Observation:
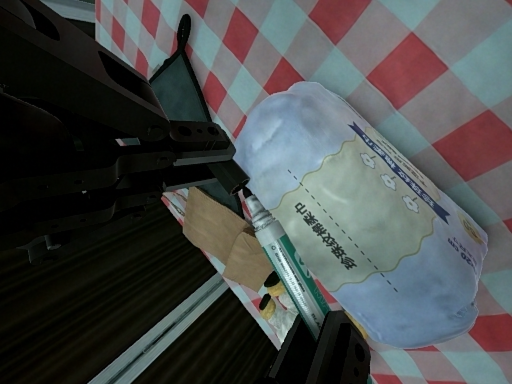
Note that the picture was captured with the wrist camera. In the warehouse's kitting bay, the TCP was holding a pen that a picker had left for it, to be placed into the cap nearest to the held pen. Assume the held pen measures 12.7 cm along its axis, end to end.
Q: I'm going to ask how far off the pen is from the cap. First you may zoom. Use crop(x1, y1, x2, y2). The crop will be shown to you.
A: crop(210, 150, 310, 250)
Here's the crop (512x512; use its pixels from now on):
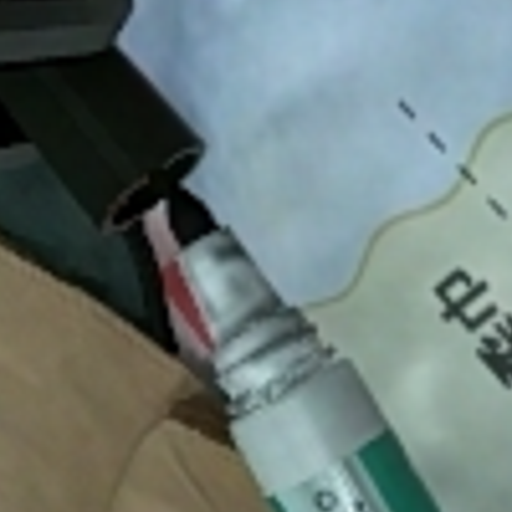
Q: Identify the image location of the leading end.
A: [170, 185]
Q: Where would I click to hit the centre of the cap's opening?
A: [154, 189]
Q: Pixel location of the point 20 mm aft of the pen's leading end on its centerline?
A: [257, 337]
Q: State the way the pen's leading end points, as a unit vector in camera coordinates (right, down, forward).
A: [-0.50, -0.85, 0.14]
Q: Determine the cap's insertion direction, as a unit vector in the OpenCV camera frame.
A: [-0.64, -0.75, 0.15]
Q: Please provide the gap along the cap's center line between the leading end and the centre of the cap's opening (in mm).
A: 1.5
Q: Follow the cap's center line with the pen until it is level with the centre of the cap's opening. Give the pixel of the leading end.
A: [161, 175]
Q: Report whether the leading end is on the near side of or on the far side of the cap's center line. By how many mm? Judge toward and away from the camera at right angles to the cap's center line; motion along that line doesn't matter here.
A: Unclear from this view: probably between 7.0 mm to the near side and 5.0 mm to the far side. A closer look or another angle would help.
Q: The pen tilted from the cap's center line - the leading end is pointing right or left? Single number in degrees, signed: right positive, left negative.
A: 10
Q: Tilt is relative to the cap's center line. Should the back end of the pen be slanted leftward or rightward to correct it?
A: It should be slanted rightward.
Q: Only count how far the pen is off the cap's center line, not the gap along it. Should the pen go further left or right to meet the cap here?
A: left
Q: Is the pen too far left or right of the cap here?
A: right
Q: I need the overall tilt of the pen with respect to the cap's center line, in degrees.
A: 10
